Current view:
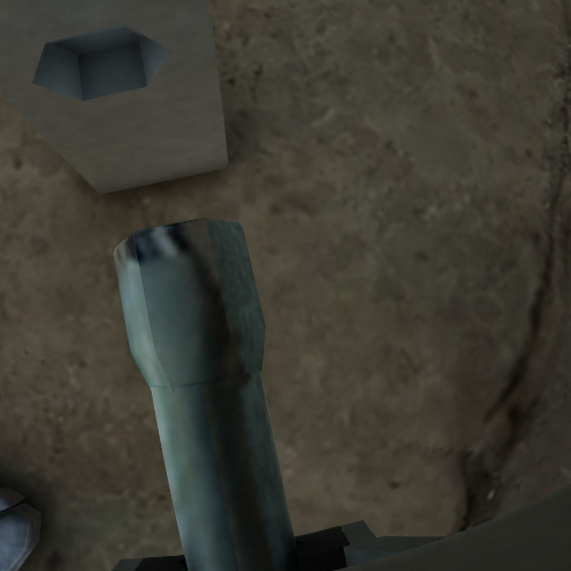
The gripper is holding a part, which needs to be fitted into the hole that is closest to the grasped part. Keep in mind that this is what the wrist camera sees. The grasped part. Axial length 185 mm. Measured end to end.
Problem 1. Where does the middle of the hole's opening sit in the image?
[100, 66]

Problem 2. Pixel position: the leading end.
[176, 234]

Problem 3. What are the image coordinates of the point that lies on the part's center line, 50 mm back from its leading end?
[221, 472]

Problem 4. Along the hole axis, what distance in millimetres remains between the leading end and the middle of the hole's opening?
36 mm

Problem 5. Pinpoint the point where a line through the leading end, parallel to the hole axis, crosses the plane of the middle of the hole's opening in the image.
[147, 82]

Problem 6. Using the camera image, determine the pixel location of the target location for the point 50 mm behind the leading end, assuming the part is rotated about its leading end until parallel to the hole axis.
[225, 471]

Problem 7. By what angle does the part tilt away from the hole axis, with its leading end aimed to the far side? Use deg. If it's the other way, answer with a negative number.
0

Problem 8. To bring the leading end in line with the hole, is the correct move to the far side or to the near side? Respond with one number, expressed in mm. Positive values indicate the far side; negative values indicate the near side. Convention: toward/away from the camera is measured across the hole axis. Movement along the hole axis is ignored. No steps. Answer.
-11
